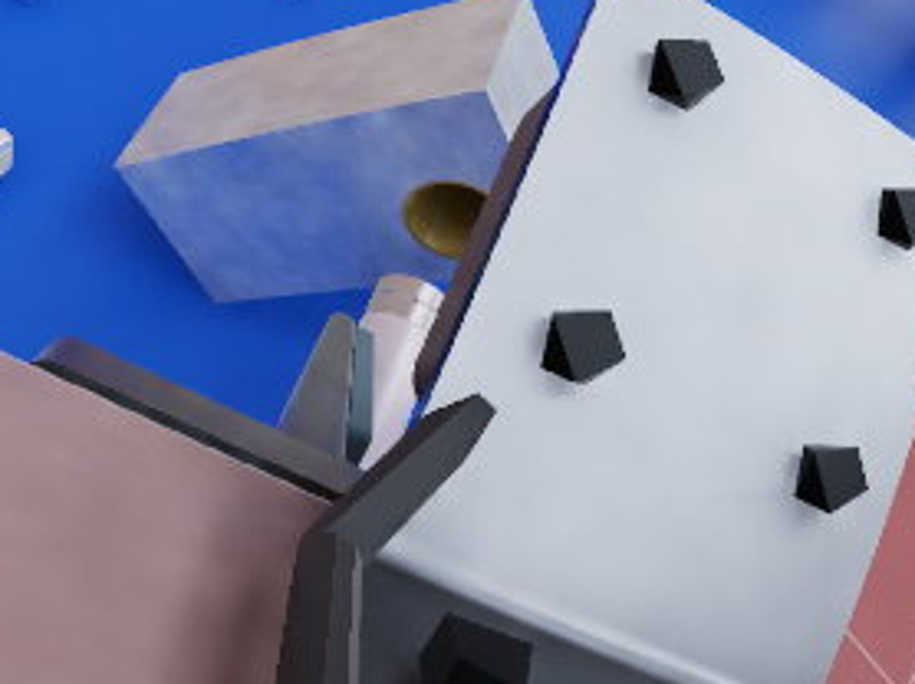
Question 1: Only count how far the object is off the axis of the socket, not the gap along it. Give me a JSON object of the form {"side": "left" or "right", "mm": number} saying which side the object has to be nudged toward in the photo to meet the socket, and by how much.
{"side": "right", "mm": 2}
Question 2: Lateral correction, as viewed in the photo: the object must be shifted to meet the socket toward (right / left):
Right
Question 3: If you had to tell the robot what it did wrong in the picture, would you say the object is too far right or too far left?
I'd say it's too far left.
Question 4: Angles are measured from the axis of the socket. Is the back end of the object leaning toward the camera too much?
No
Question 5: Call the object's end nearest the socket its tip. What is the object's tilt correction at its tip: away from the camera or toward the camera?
The tip needs 13° away from the camera.
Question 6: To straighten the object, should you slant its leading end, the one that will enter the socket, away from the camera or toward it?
away
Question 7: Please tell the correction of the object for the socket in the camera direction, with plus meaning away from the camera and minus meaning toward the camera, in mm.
-10 mm
